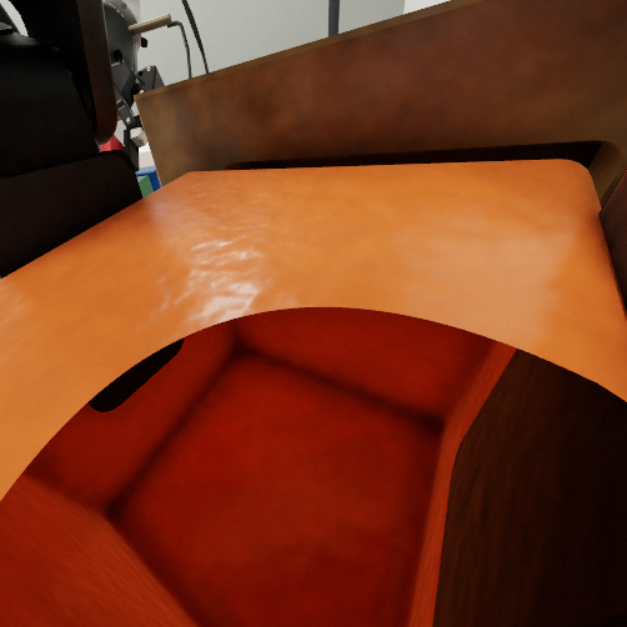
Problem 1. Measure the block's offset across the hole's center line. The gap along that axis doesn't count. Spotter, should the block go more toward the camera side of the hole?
No

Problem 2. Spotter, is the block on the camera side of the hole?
Yes

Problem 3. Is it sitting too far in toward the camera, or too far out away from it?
Too far in toward the camera

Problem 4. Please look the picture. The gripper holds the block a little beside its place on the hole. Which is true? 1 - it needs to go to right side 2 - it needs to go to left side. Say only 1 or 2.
1

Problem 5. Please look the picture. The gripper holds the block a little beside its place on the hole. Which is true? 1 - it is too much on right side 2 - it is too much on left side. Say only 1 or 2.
2

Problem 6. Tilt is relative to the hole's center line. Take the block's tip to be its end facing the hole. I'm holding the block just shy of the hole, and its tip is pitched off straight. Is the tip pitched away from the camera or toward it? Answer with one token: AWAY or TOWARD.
TOWARD
